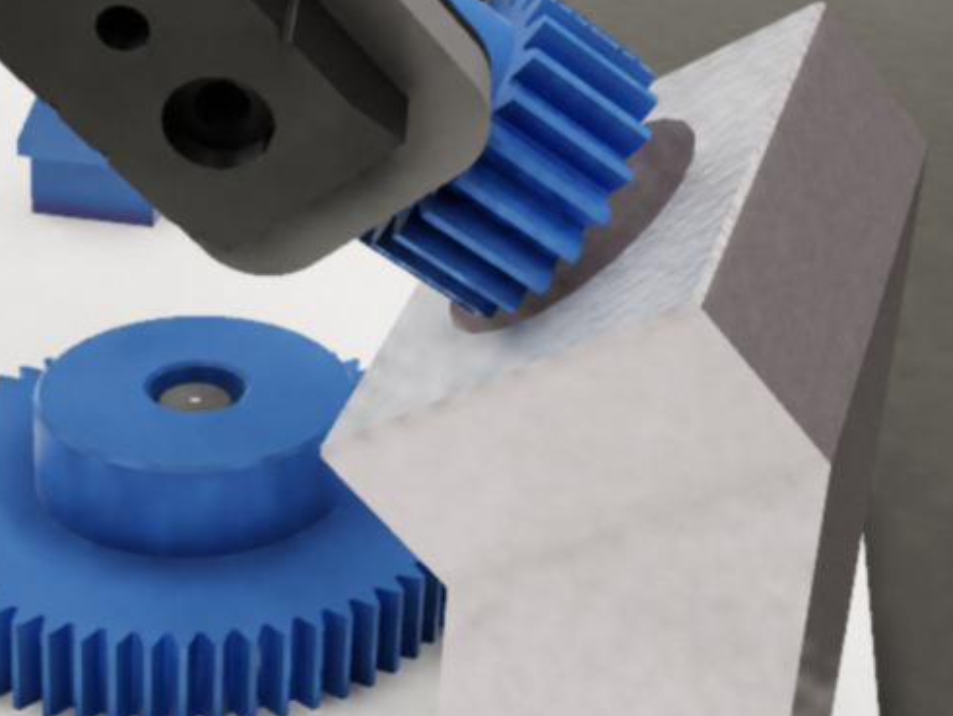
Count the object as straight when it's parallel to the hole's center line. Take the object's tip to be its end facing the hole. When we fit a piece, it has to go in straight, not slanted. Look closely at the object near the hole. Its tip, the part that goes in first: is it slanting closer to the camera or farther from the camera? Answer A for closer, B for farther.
B

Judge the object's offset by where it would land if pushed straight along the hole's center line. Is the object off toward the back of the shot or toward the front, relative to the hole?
Toward the front

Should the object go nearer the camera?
No

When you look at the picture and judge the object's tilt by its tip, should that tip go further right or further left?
The tip should go further left.

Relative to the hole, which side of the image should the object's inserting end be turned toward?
Left

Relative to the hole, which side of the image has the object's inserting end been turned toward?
Right

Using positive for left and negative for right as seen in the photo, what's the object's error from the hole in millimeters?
-1 mm

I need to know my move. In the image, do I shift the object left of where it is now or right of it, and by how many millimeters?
Left of it, 1 mm
